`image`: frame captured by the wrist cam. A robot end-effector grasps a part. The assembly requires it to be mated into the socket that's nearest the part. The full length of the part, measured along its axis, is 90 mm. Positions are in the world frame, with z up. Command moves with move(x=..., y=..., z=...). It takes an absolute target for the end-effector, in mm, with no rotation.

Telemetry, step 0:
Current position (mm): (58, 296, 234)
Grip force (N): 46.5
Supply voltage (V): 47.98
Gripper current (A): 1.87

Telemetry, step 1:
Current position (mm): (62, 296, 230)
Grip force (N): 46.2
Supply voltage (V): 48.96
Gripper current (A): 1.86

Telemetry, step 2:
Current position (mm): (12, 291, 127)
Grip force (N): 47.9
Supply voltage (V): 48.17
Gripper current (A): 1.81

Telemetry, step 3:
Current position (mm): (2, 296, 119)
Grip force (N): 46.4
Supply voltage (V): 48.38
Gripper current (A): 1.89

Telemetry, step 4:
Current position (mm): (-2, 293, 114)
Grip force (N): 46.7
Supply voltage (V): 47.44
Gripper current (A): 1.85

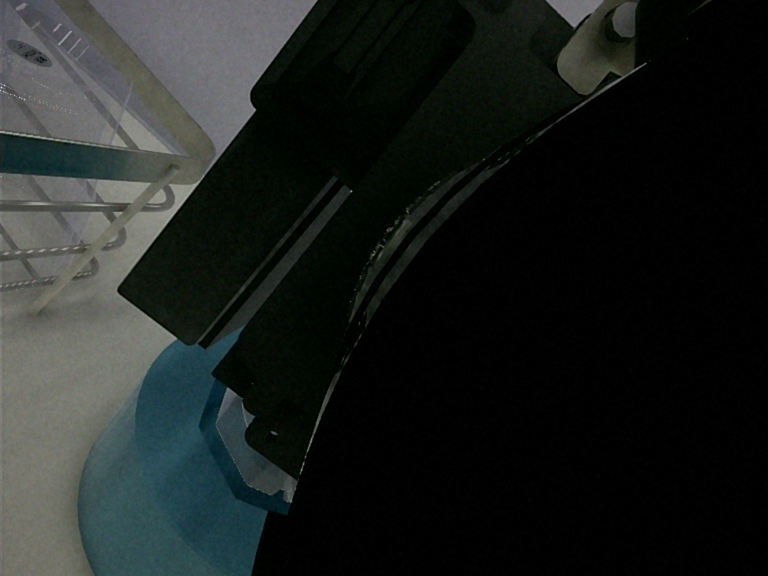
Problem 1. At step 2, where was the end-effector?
(12, 291, 127)
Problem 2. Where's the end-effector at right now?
(-2, 293, 114)
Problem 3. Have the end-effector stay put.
move(x=-2, y=293, z=114)
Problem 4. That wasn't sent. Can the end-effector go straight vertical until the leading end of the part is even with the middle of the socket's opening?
move(x=-2, y=293, z=108)
